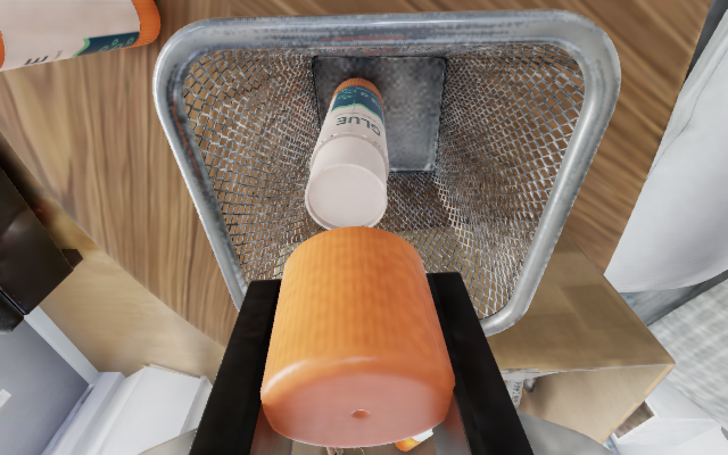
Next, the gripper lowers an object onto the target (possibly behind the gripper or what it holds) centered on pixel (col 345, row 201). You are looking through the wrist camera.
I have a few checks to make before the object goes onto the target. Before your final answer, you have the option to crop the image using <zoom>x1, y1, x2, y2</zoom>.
<zoom>170, 65, 560, 455</zoom>
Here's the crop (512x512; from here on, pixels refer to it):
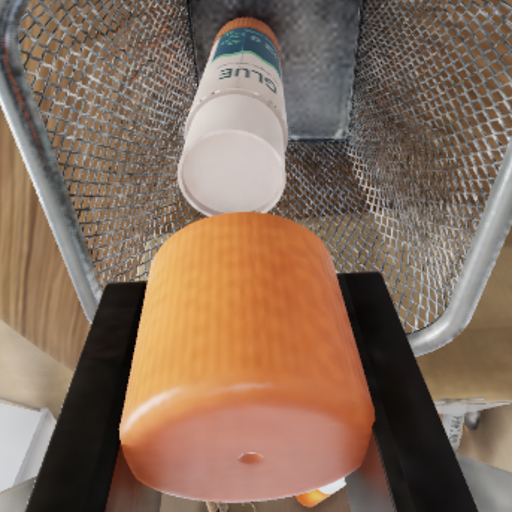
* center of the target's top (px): (231, 179)
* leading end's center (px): (242, 283)
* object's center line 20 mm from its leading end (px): (248, 416)
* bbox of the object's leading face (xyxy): [149, 210, 333, 337]
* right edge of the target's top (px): (285, 184)
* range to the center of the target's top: 8.9 cm
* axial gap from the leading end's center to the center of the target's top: 32.8 mm
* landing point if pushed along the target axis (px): (248, 171)
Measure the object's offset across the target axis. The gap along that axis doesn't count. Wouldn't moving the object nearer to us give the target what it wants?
No
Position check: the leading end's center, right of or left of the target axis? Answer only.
right
